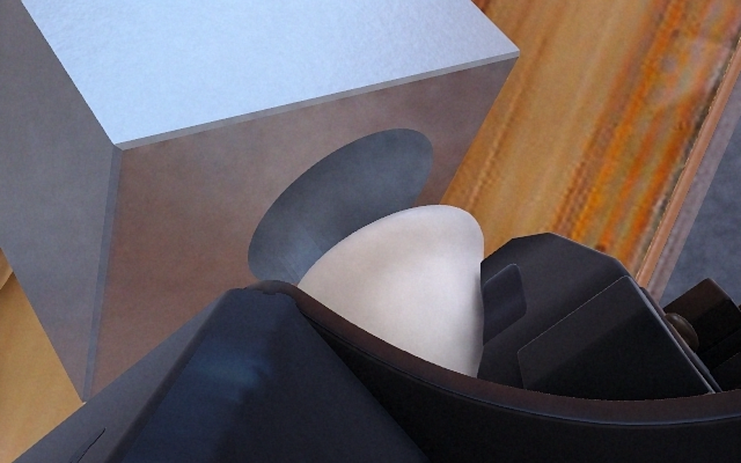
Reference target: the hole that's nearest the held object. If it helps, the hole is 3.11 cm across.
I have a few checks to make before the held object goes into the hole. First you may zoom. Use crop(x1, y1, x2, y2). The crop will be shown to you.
crop(180, 60, 540, 420)
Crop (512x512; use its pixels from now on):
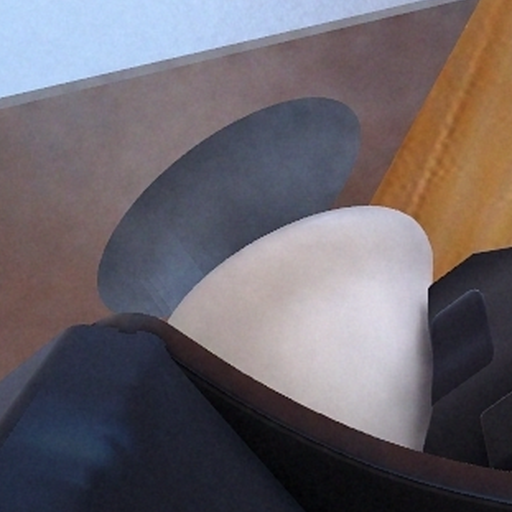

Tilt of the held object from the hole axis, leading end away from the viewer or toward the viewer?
Away

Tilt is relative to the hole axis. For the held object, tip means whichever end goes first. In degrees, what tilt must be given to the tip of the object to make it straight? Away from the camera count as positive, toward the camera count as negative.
-5°

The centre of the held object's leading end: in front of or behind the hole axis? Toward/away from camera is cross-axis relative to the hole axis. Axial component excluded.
Behind

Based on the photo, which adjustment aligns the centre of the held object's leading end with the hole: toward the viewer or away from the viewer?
Toward

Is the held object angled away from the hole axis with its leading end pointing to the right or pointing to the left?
Right

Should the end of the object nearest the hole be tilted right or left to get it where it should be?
left
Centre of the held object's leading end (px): (289, 299)
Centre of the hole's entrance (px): (234, 214)
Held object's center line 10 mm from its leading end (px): (335, 379)
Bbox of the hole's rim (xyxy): [97, 97, 360, 318]
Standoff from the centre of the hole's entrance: 8 mm
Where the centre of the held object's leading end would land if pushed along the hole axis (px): (245, 241)
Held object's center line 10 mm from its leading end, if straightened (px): (346, 374)
